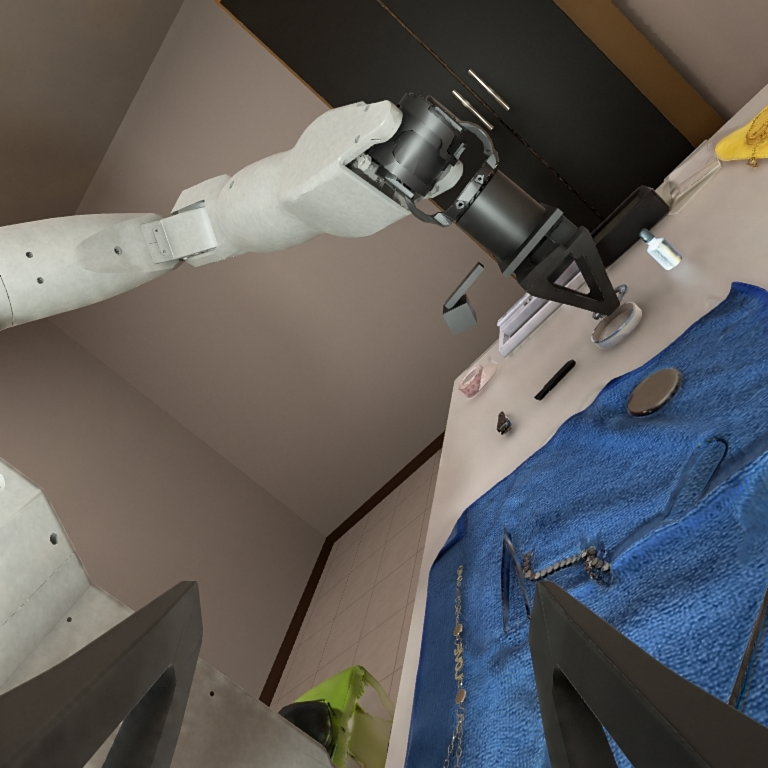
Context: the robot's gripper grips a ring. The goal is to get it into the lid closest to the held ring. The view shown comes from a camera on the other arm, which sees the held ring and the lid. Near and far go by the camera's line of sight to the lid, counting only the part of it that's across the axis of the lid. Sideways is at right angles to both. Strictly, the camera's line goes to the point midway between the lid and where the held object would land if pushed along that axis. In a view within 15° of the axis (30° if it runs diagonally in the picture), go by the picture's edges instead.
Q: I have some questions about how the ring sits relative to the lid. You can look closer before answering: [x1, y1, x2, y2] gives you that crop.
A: [550, 240, 660, 350]
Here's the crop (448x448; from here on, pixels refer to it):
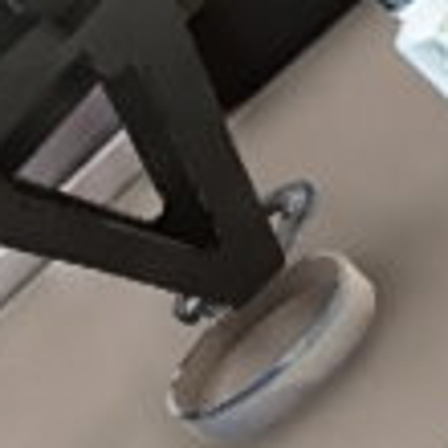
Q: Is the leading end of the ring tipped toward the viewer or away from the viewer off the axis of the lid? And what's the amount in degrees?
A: 0°
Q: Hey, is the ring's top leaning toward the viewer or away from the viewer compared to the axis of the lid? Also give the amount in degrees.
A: 0°
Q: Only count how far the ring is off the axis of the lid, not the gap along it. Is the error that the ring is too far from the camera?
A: Yes
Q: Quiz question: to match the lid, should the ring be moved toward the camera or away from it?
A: Toward it
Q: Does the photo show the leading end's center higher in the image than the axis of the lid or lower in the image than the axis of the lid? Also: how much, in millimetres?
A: higher, 10.7 mm
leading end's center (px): (248,258)
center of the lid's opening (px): (254,334)
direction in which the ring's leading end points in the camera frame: [0.79, 0.60, 0.12]
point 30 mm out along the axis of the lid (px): (157,243)
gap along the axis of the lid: 8.6 mm
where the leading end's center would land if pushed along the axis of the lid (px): (275,283)
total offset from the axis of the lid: 17.9 mm
